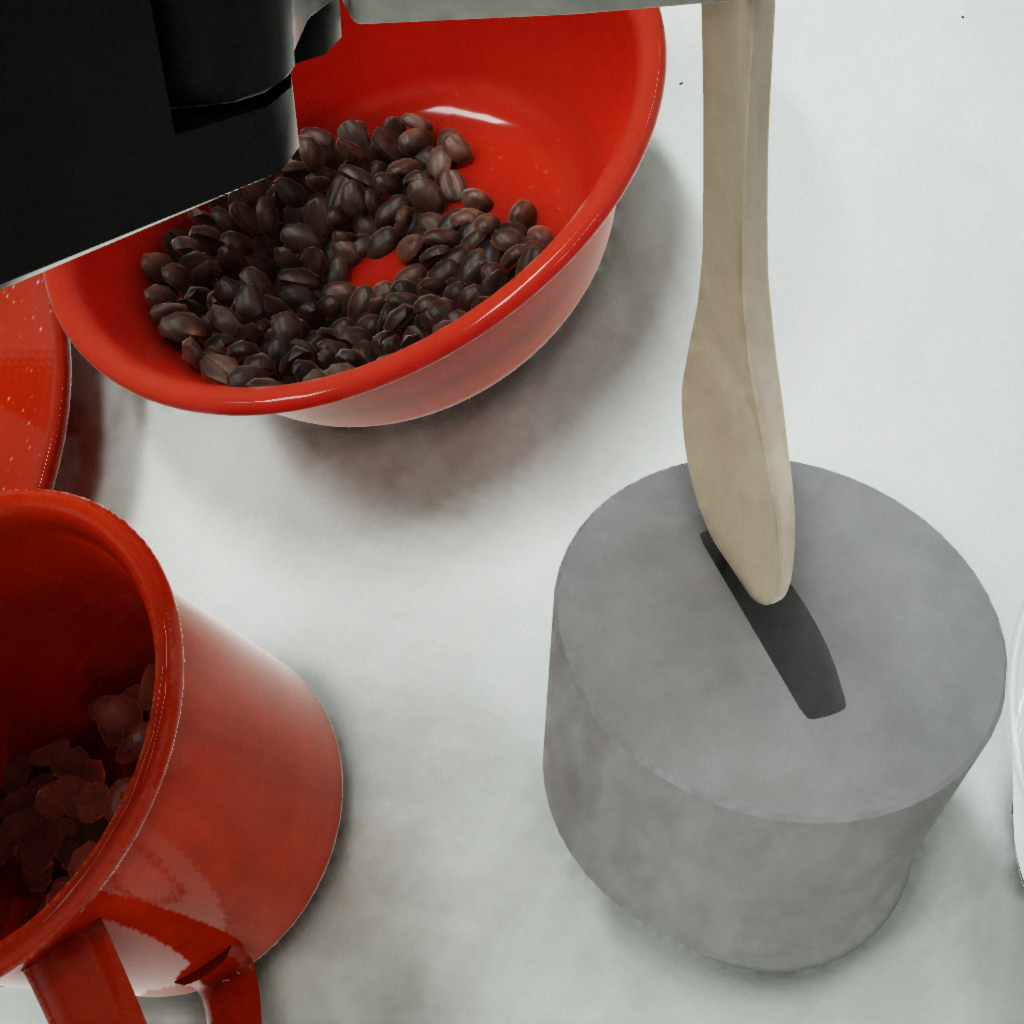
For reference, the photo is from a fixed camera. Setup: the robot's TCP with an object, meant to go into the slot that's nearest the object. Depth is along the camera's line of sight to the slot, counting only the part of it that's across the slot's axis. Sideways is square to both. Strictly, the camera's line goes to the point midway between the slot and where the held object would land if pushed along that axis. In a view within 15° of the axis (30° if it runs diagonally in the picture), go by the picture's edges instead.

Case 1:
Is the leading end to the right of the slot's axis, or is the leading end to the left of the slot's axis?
Left
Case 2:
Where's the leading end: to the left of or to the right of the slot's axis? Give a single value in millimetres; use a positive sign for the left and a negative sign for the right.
7
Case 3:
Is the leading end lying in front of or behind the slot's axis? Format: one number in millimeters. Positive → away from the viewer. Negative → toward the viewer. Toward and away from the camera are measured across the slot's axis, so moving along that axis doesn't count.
5
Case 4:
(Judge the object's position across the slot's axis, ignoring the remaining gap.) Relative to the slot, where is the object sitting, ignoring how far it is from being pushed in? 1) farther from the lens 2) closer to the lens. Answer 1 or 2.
1
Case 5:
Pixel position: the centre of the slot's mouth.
(776, 612)
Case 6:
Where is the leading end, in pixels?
(739, 569)
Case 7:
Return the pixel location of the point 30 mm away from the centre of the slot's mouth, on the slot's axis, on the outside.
(823, 467)
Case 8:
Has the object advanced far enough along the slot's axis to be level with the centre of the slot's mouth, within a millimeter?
Yes
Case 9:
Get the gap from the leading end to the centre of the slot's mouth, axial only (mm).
1 mm
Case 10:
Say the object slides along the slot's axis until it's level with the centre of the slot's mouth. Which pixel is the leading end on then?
(738, 573)
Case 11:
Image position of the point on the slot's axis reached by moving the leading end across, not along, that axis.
(777, 609)
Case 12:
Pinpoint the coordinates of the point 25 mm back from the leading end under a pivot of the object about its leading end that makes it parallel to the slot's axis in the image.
(771, 450)
